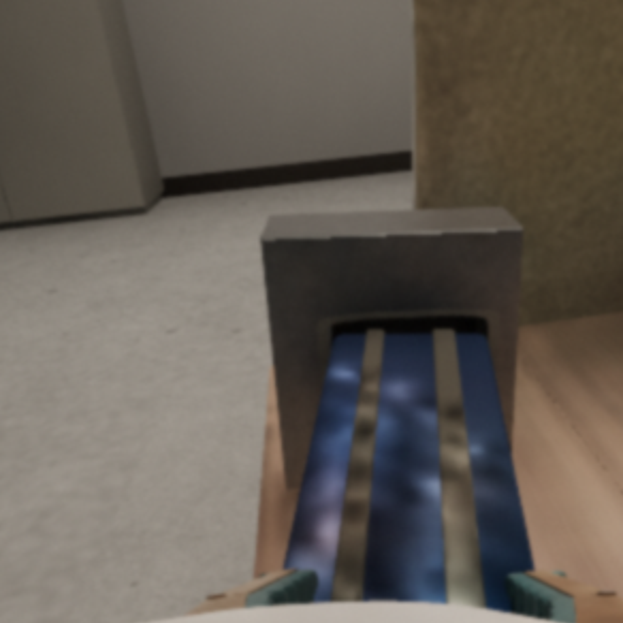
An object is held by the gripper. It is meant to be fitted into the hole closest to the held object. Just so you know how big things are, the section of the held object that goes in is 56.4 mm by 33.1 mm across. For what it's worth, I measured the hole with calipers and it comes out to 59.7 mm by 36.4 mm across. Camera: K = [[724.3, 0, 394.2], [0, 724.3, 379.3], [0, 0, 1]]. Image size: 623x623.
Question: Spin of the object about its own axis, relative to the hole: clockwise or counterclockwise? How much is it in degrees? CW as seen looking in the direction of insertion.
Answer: 0 degrees

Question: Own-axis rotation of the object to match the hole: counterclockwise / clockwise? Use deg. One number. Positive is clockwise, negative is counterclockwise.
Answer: 0

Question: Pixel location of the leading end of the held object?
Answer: x=410, y=367

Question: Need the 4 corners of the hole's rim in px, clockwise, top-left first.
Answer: x=328, y=320, x=488, y=313, x=485, y=401, x=334, y=408

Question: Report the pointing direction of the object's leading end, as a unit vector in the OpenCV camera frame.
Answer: [0.02, -0.48, 0.88]

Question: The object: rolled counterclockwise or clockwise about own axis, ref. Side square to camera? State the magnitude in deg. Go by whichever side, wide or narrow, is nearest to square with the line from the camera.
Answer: 1 degree counterclockwise

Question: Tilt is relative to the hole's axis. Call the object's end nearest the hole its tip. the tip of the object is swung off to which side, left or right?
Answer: right

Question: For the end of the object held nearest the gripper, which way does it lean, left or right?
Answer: left

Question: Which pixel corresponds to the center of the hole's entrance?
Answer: x=409, y=362

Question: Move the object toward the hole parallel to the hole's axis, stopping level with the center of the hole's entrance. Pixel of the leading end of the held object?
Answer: x=409, y=362

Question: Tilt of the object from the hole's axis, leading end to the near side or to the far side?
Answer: near side

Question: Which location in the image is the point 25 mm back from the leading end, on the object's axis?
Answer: x=410, y=401
